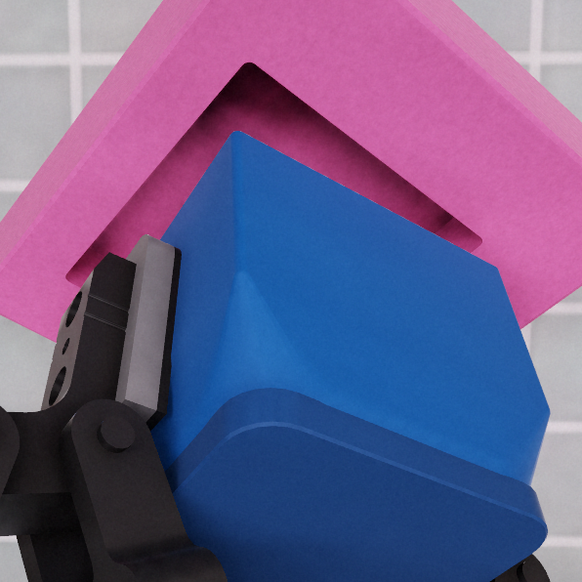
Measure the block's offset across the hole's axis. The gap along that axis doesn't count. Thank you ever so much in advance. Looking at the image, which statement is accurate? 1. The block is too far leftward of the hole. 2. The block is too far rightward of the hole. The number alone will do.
2

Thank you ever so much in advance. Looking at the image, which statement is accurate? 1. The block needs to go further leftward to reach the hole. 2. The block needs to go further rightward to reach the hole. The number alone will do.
1

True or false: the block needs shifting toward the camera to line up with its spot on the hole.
True

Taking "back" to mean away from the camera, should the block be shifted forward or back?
forward

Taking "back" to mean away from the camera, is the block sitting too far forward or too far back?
too far back

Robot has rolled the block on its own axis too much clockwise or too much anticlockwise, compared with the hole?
anticlockwise

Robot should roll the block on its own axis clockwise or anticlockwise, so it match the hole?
clockwise
